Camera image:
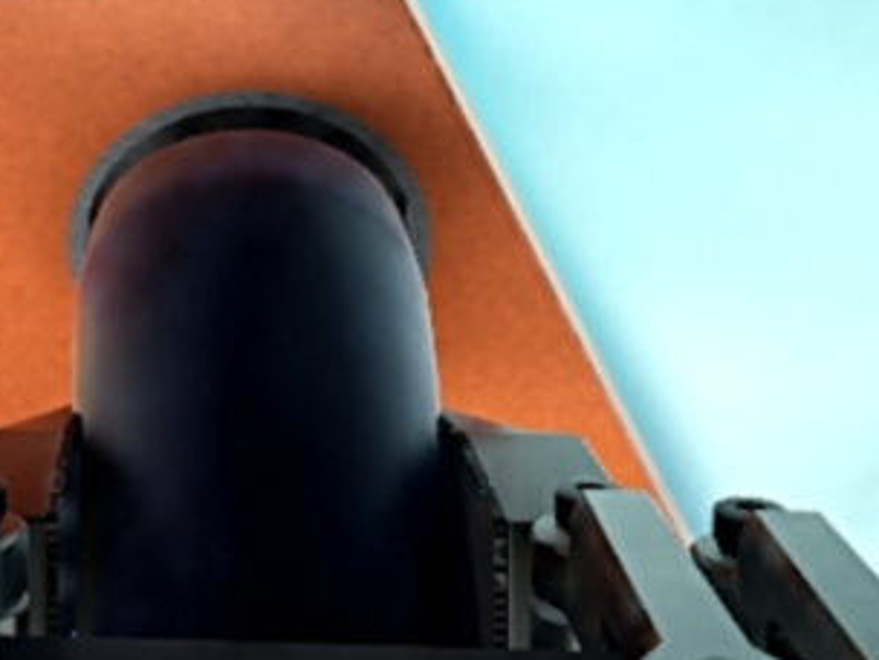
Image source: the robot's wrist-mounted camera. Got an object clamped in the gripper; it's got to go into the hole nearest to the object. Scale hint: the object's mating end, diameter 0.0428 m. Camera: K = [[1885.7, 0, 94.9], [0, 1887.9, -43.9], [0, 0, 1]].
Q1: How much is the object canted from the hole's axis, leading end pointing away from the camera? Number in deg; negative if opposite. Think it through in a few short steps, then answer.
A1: If it were straight, the object would be seen about 35° from end-on
It's seen about 43° from end-on
Its rear end leans 43 - 35 = 8° farther from the camera, so its leading end points closer to the camera
Final answer: -8
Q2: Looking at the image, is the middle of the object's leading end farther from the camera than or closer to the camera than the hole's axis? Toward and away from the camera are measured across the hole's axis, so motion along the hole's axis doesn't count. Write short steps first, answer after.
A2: Leading end at [246, 241], hole at [248, 248]
Gap along the axis ≈ 2.6 mm
Pushed straight in, it lands at [246, 230]
Its miss has a component of 18.2 px closer to the camera
Scale that way ≈ 6.31 px/mm
Offset = 18.2 / 6.31 = 2.9 mm
Final answer: Closer
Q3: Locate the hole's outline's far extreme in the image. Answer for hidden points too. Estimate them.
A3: [255, 380]
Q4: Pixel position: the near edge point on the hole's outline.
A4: [241, 105]
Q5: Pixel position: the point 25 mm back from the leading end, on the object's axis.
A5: [253, 386]
